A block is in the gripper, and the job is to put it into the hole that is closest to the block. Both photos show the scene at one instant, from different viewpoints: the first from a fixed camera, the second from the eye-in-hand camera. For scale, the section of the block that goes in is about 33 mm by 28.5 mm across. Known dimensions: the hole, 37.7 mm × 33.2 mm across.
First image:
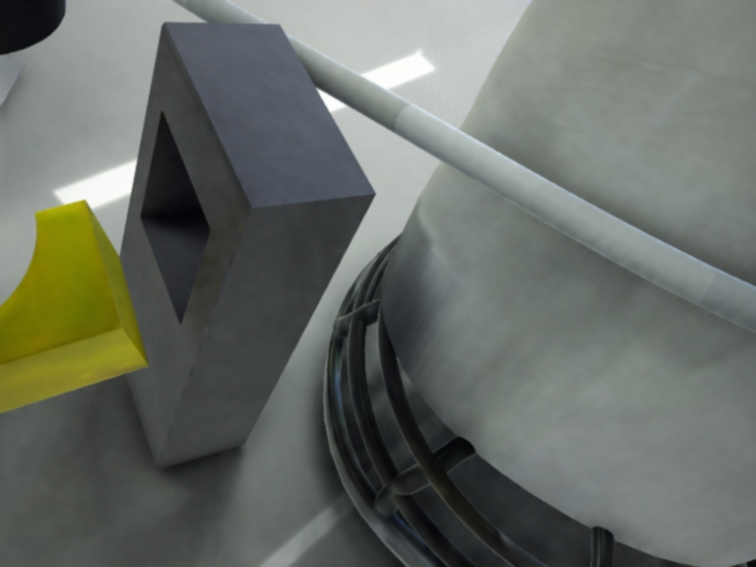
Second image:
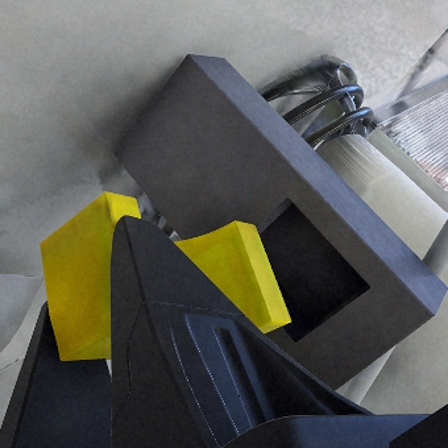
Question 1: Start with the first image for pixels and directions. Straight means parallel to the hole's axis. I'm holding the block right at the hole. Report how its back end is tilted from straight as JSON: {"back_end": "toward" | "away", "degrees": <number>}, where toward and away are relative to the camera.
{"back_end": "away", "degrees": 20}
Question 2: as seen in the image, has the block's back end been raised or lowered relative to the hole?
it's been lowered.
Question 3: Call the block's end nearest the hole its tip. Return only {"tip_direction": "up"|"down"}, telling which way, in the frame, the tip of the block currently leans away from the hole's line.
{"tip_direction": "up"}
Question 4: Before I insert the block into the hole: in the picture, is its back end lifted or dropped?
Dropped
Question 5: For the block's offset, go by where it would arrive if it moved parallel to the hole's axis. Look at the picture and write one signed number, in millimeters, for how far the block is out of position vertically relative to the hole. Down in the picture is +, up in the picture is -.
+13 mm
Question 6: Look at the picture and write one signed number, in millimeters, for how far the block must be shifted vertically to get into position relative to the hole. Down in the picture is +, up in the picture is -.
-13 mm
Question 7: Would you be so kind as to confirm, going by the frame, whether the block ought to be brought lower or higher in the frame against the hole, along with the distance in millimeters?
Higher, 13 mm
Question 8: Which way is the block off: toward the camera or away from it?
Toward the camera, 2 mm.
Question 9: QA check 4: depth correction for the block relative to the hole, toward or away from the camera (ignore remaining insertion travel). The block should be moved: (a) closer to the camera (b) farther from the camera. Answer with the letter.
b
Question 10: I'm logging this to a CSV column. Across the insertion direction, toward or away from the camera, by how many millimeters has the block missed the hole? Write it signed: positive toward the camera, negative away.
2
